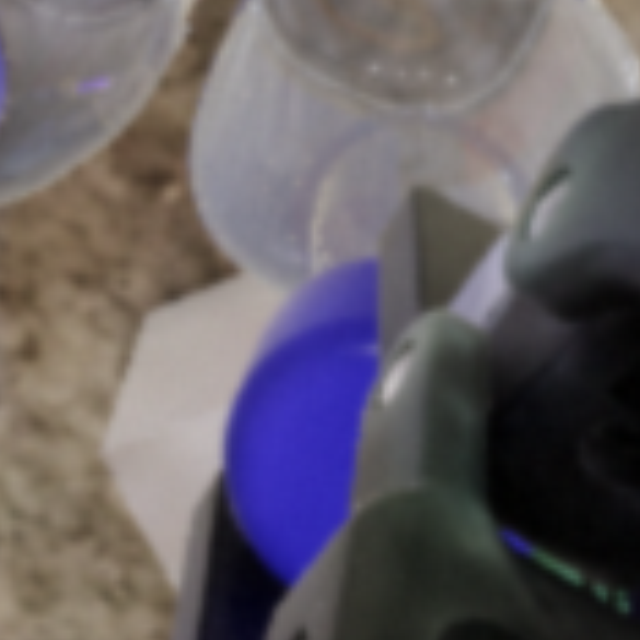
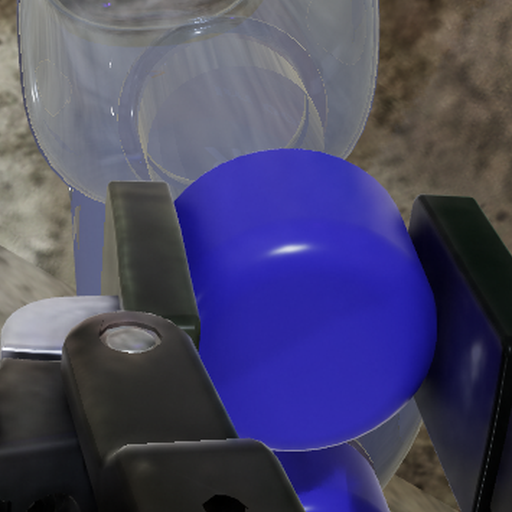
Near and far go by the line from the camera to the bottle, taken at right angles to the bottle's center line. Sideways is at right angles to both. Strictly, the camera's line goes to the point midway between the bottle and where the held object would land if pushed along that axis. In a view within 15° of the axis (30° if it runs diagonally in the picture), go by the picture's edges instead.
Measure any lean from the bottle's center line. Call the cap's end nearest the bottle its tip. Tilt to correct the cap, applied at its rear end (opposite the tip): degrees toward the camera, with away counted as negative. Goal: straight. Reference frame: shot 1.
-4°
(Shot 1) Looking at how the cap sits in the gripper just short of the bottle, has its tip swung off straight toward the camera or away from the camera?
Its tip has swung 4° away from the camera.
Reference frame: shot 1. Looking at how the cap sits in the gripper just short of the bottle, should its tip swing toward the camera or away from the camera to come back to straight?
Its tip should swing 4° toward the camera.
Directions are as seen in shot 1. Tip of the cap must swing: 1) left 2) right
1
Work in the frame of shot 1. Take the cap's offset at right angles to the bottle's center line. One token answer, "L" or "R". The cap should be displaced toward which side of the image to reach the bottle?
R
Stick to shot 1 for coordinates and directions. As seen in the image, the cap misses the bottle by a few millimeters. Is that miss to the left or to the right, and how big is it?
To the left, 1.9 mm
